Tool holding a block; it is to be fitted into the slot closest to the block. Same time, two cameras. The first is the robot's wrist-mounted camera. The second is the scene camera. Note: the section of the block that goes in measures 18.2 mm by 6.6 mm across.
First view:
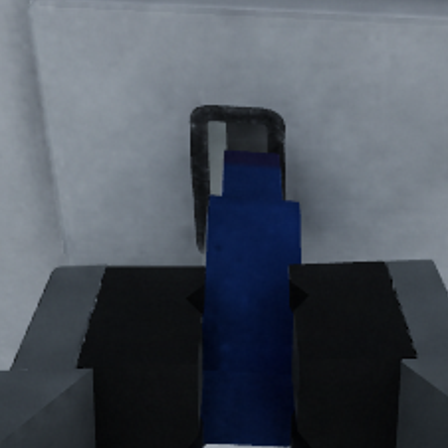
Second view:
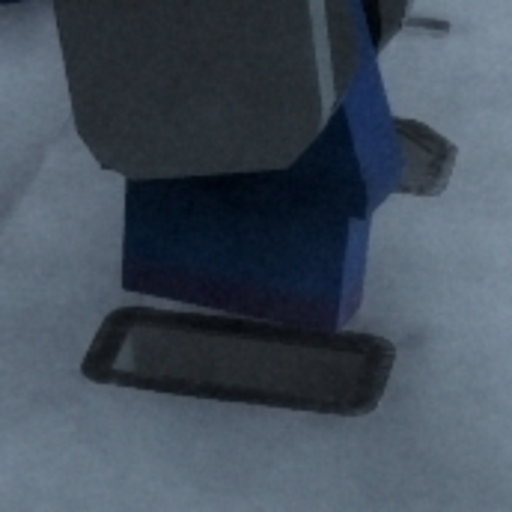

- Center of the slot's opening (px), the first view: [238, 187]
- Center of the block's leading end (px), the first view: [244, 211]
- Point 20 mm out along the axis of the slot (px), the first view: [205, 306]
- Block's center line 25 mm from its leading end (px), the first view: [245, 393]
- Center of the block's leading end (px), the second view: [241, 298]
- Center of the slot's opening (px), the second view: [238, 359]
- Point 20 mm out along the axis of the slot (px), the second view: [240, 135]
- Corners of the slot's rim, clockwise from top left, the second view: [131, 320], [366, 348], [350, 399], [108, 369]
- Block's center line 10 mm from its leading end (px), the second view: [251, 179]
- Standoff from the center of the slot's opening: 4.8 mm
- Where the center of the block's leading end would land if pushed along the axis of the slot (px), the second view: [241, 348]
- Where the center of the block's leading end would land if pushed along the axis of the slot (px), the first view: [250, 187]
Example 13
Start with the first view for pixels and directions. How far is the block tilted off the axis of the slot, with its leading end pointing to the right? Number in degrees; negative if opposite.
-10
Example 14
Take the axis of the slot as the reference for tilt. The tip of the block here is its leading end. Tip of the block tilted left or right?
Left
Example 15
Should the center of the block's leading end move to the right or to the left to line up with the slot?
Left
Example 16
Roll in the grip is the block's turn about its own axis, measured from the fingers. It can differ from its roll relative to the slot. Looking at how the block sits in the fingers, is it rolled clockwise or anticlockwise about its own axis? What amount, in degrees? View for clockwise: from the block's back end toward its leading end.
Clockwise, 5°
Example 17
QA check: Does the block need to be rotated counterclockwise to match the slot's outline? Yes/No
Yes
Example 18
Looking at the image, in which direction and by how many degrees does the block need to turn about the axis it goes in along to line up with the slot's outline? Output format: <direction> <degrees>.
counterclockwise 8
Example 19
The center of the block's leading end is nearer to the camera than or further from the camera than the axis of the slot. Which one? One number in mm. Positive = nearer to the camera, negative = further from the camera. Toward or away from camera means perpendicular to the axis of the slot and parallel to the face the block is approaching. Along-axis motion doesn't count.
+0.5
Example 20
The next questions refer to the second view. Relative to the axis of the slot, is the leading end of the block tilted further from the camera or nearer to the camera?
Nearer
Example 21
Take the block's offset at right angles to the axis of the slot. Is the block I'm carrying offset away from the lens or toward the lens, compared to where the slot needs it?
It's offset away from the lens.
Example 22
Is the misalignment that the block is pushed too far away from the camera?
Yes
